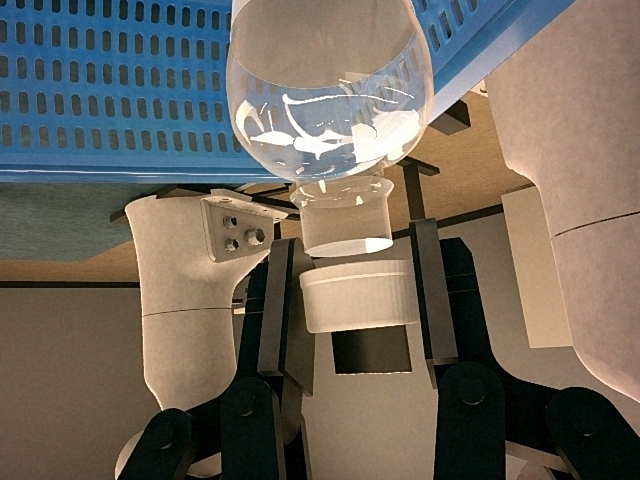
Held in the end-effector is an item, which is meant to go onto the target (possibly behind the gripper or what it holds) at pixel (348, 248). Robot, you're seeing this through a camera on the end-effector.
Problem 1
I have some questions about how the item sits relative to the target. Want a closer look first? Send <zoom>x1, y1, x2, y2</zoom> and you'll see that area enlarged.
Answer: <zoom>260, 160, 470, 370</zoom>
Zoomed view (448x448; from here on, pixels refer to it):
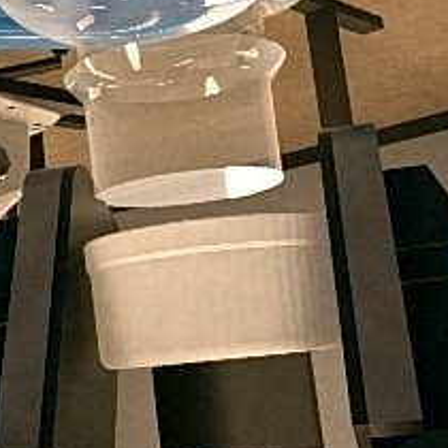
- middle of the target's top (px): (188, 189)
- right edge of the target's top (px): (283, 177)
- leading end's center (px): (207, 234)

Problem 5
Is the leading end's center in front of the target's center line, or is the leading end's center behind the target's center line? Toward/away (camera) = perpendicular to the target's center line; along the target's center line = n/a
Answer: in front

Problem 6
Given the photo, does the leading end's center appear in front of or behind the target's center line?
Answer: in front
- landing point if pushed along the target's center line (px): (200, 176)
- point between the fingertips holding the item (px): (211, 226)
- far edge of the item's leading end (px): (208, 248)
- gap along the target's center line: 7 mm

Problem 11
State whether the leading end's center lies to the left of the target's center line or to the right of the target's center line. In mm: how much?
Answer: right, 2 mm

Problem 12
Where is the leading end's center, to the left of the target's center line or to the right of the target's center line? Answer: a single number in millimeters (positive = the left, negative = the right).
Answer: -2
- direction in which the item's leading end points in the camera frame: [-0.10, -0.98, 0.19]
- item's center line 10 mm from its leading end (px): (217, 316)
